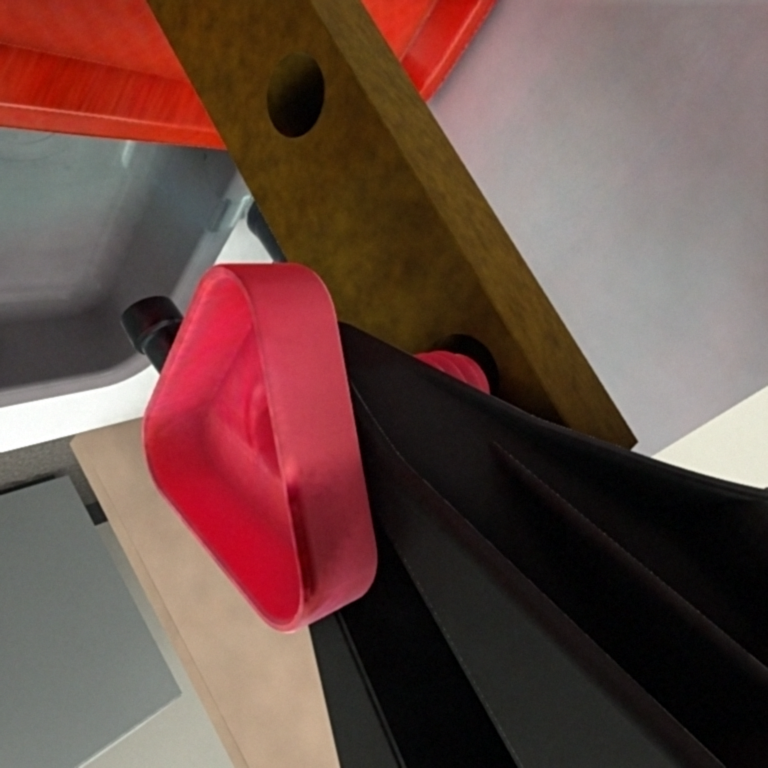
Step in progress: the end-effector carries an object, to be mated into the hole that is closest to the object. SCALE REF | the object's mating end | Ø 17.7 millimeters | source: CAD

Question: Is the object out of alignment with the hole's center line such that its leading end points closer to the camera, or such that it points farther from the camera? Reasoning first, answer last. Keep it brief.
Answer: If it were straight, the object would be seen about 30° from end-on
It's seen about 40° from end-on
Its rear end leans 40 - 30 = 10° farther from the camera, so its leading end points closer to the camera
Answer: Closer
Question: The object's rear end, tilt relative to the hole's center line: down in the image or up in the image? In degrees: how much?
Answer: 4° up
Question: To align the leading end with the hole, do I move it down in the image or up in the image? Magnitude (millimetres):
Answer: 2.9 mm up
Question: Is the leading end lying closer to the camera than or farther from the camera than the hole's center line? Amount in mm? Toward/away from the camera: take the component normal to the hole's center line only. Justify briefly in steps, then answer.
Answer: Leading end at (462, 390), hole at (458, 377)
Gap along the axis ≈ 3.3 mm
Pushed straight in, it lands at (469, 388)
Its miss has a component of 7.0 px closer to the camera
Scale that way ≈ 4.16 px/mm
Offset = 7.0 / 4.16 = 1.7 mm
Answer: 1.7 mm closer
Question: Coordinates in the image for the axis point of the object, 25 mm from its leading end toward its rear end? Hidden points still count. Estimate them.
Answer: (373, 412)
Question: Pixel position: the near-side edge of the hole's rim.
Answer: (496, 363)
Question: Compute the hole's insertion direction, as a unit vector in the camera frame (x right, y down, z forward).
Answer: [0.58, -0.17, 0.80]
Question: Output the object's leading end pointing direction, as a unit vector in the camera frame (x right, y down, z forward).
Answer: [0.72, -0.15, 0.68]
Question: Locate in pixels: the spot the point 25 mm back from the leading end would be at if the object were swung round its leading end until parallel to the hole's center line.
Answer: (393, 416)
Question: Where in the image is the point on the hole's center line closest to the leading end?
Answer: (450, 379)
